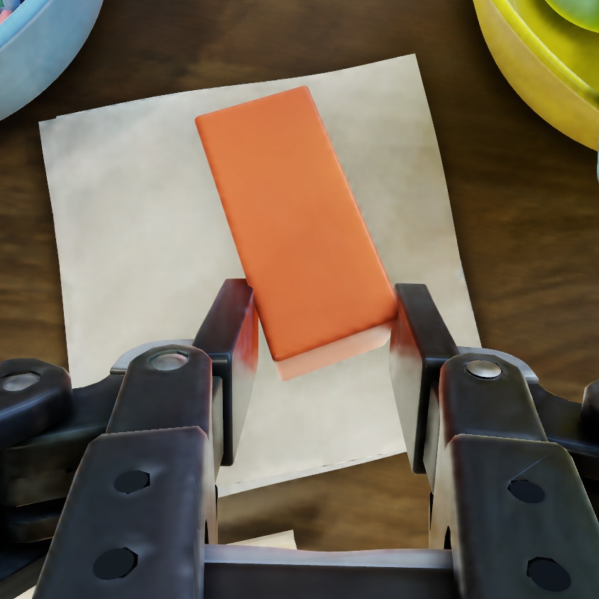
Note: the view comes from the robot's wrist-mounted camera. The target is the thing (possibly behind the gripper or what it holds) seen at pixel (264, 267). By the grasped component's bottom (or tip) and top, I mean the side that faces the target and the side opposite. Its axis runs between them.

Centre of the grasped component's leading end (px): [295, 257]
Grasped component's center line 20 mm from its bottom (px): [293, 229]
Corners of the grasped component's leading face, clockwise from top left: [214, 179], [308, 150], [386, 345], [281, 383]
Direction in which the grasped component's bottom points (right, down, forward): [-0.02, 0.36, 0.93]
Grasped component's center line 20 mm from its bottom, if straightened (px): [294, 243]
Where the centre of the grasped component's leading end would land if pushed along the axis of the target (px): [297, 269]
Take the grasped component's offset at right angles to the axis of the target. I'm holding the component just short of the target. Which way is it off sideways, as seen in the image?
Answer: Right.
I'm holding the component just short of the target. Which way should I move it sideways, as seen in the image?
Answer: Left.
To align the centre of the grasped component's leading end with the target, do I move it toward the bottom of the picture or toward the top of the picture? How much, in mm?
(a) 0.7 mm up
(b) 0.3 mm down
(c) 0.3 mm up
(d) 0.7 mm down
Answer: a
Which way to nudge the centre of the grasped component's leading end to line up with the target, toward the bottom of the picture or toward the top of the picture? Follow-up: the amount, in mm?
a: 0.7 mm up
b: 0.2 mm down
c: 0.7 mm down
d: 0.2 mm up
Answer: a
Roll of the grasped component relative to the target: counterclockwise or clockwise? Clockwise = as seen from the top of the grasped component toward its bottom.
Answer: Counterclockwise
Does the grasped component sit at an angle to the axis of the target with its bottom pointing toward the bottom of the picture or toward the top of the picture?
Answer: Down
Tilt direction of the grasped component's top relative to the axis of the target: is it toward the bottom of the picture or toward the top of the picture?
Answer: Up
